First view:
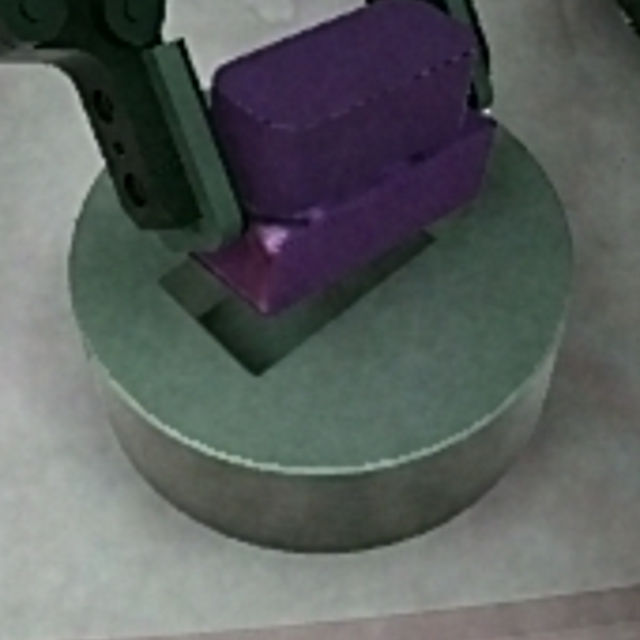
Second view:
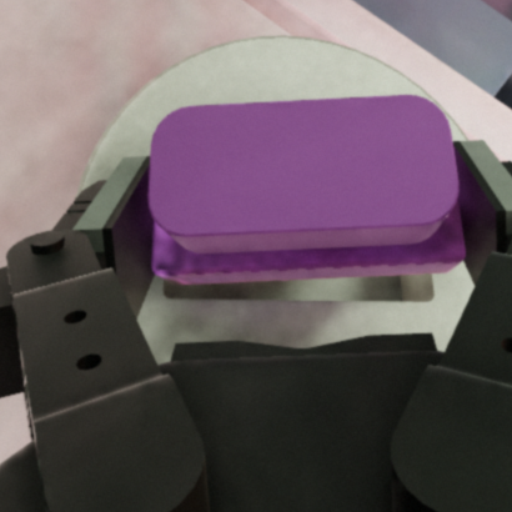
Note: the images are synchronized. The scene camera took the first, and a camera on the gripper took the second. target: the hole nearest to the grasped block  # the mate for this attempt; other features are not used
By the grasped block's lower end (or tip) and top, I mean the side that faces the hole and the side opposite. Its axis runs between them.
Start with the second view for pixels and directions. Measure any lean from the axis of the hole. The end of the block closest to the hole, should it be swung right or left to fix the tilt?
It should be swung left.

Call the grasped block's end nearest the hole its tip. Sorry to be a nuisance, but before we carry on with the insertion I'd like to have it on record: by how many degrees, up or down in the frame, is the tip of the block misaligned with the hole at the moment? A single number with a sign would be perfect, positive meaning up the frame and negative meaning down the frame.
+4.3°

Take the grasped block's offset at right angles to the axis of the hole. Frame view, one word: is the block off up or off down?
up

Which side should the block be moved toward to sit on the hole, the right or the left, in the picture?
right

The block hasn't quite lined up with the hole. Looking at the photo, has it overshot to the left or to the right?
It has overshot to the left.
